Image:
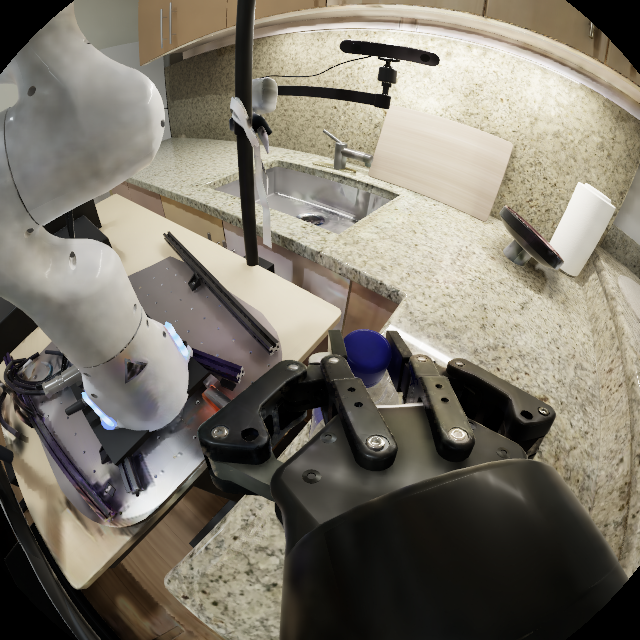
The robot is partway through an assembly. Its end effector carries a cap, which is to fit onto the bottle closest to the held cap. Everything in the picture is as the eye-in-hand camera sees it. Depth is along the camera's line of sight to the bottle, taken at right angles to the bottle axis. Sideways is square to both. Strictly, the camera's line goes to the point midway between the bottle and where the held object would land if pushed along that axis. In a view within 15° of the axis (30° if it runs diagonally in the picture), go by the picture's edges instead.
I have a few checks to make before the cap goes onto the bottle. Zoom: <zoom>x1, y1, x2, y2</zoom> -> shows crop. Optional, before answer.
<zoom>290, 300, 400, 410</zoom>
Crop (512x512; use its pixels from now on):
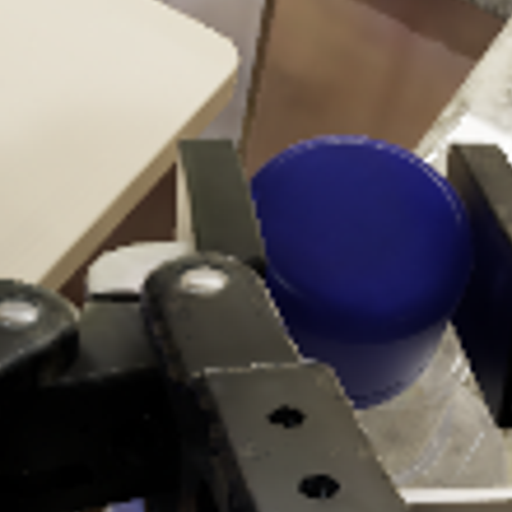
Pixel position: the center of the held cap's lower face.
(331,313)
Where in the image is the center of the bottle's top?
(387,330)
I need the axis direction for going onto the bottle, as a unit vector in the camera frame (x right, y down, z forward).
[-0.06, 0.67, 0.74]
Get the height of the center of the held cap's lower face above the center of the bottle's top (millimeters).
3.4 mm
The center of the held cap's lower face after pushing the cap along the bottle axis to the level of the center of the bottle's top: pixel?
(327,326)
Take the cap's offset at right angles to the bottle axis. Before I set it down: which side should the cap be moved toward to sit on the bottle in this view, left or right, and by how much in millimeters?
Right, 7.9 millimeters
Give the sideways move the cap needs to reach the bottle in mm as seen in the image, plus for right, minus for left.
+7.9 mm
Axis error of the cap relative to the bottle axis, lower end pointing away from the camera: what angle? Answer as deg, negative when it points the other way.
2.4
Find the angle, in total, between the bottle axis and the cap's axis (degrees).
2.5°
